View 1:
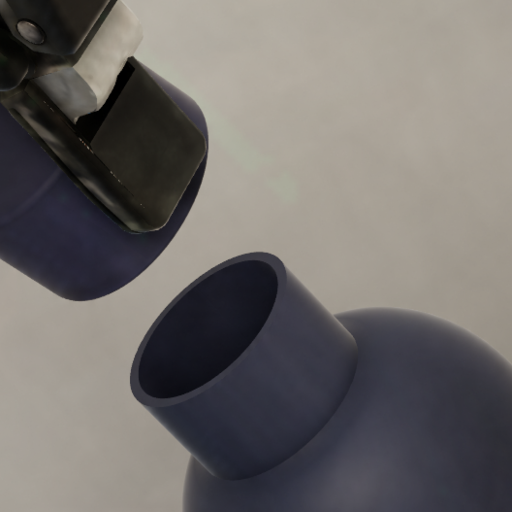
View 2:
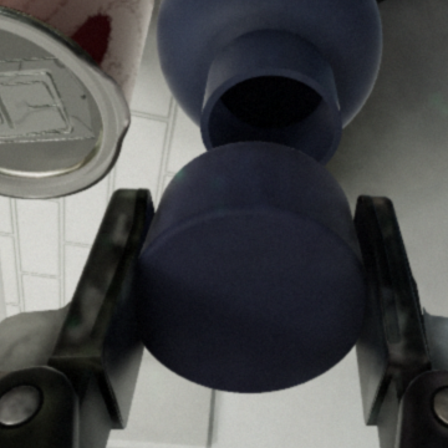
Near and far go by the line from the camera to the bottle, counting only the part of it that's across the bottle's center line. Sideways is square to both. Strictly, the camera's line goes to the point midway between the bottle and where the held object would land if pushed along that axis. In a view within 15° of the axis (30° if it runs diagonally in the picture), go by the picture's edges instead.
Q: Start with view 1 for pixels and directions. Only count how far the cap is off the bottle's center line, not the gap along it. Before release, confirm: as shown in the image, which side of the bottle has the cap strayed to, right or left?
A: Right
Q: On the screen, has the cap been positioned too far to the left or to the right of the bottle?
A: It has been positioned too far to the right.
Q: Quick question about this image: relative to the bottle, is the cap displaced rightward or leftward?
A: It's displaced rightward.
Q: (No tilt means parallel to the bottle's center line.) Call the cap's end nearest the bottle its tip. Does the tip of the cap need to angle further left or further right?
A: Further left
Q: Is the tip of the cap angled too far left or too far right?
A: Too far right
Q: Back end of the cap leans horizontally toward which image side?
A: Left
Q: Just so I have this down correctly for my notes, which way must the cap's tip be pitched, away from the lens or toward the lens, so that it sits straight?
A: Toward
